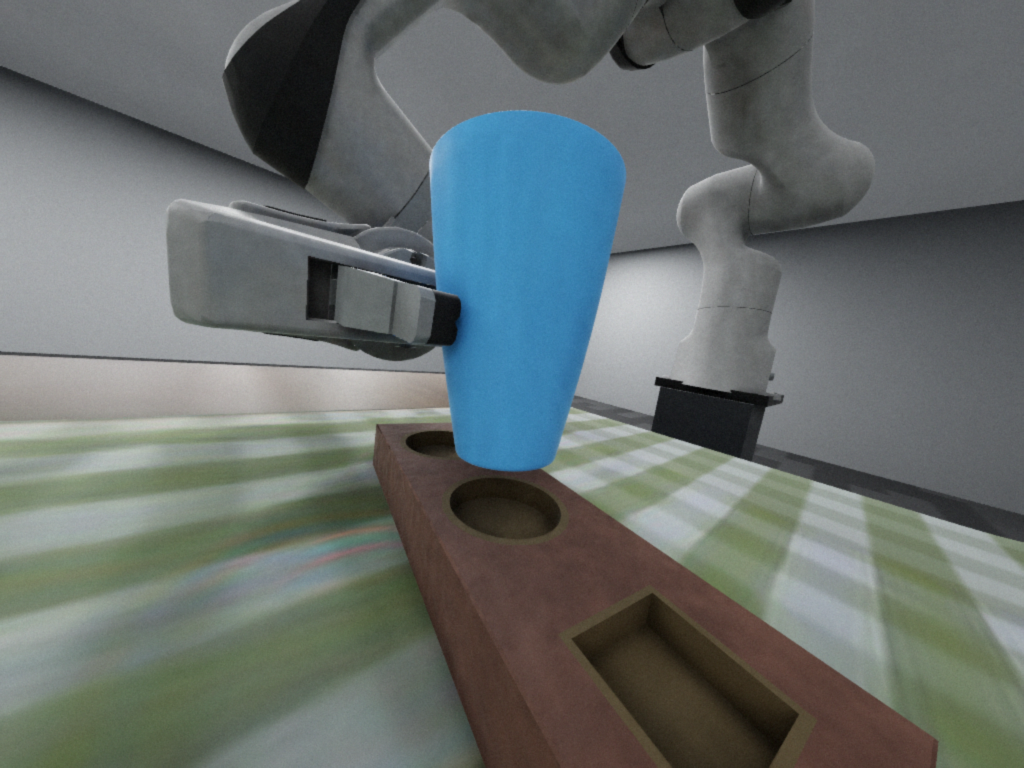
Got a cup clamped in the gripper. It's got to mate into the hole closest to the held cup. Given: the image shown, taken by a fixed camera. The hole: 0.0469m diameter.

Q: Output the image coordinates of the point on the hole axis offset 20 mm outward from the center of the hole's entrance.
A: (512, 458)
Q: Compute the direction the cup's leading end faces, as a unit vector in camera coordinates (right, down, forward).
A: [-0.08, 0.99, 0.08]
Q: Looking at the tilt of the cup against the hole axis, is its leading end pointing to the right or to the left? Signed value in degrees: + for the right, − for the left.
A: 3.8
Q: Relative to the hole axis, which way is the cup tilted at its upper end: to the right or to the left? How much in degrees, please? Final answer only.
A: 3.8° left
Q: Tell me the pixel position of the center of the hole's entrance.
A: (505, 503)
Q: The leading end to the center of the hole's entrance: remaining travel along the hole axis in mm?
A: 19 mm
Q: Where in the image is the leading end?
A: (505, 454)
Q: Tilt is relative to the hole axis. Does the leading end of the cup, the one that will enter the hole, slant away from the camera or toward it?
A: toward
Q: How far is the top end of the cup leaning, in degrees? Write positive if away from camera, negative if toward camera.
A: +2.6°
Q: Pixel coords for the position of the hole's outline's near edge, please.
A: (501, 537)
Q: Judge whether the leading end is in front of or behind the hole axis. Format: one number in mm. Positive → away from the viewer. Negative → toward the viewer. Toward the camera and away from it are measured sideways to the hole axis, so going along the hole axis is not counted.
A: 5
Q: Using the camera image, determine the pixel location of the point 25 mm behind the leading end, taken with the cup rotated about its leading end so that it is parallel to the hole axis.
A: (513, 398)
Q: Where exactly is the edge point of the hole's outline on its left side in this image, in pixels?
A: (451, 494)
